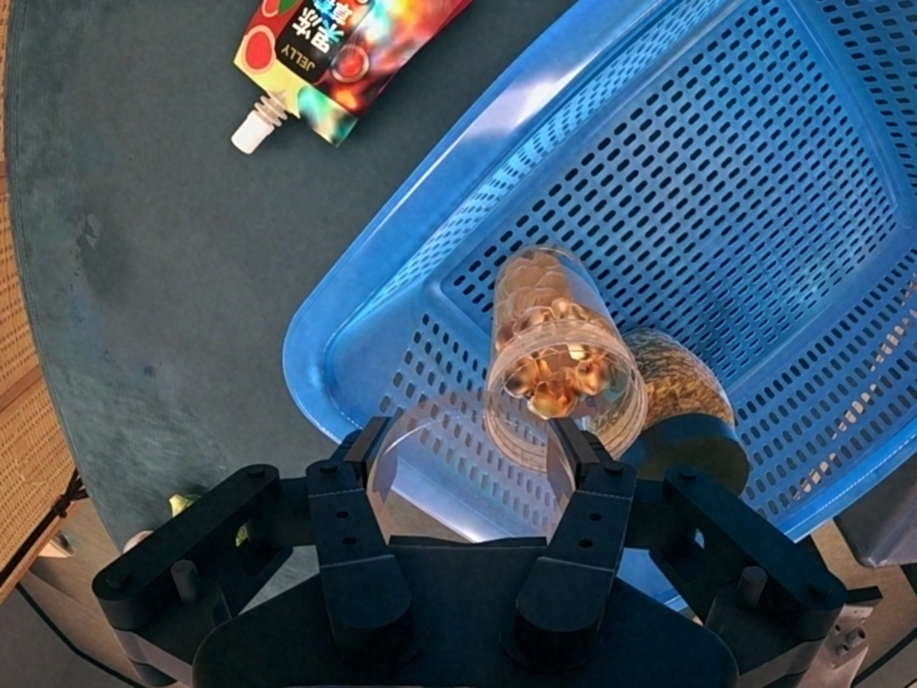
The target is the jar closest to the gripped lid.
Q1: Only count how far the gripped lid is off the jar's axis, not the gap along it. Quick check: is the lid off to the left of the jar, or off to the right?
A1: It's off to the left.
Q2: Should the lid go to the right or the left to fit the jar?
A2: It should go to the right.
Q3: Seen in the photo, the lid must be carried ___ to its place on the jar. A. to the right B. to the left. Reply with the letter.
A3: A
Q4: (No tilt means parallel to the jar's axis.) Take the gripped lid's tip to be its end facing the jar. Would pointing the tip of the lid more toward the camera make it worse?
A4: No
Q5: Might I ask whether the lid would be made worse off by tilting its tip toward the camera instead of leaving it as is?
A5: No
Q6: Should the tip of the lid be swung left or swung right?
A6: It should be swung right.
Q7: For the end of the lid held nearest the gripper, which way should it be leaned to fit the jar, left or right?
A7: left
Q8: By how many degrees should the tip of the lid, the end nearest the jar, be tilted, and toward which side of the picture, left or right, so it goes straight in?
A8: 5° to the right
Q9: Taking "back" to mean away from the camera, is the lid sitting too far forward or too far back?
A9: too far back
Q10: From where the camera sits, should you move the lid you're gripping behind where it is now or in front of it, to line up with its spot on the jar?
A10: In front
